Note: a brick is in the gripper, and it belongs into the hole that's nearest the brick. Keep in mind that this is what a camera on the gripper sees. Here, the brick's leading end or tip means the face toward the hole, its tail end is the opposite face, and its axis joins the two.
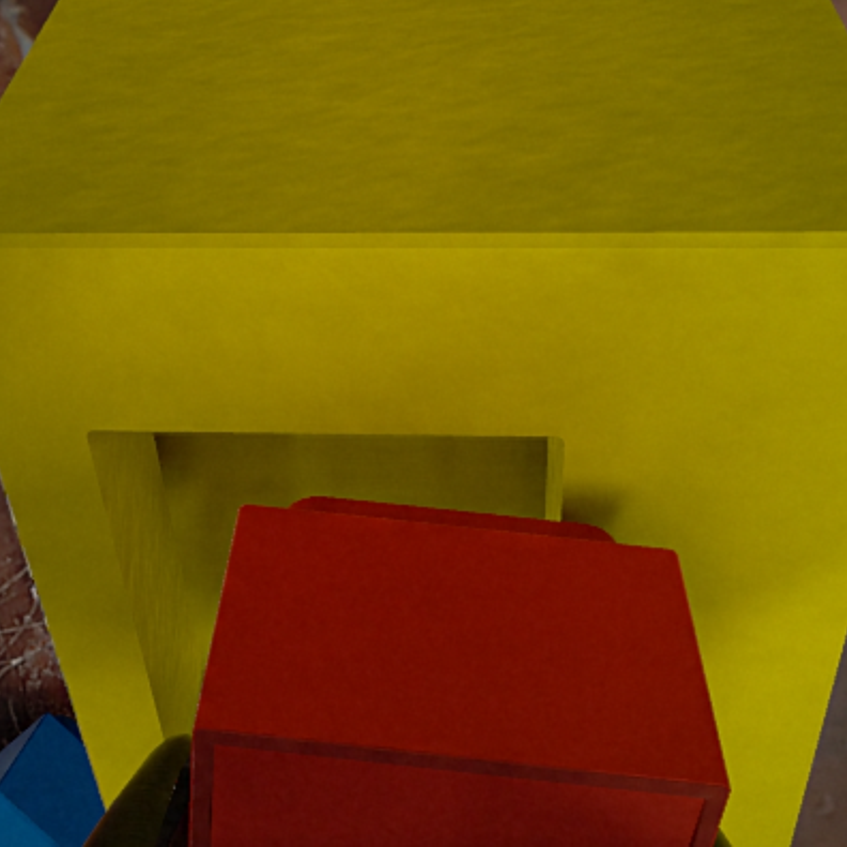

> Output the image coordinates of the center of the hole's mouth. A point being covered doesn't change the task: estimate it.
(342, 645)
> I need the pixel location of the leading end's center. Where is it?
(424, 695)
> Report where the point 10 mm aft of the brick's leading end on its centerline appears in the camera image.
(422, 804)
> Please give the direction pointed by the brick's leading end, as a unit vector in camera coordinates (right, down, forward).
[0.06, -0.46, 0.89]
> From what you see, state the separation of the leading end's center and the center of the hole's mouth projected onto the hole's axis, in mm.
4.4 mm
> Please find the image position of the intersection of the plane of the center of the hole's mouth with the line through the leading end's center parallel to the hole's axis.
(426, 649)
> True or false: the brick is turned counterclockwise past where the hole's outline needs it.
False
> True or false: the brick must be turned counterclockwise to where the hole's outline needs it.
True
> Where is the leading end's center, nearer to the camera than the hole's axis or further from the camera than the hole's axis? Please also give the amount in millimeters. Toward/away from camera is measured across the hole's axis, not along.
Nearer, 0.3 mm
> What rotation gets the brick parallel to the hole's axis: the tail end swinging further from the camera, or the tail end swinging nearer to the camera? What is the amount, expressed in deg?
Further, 6.9°
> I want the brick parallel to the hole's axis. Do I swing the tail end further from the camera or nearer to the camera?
Further
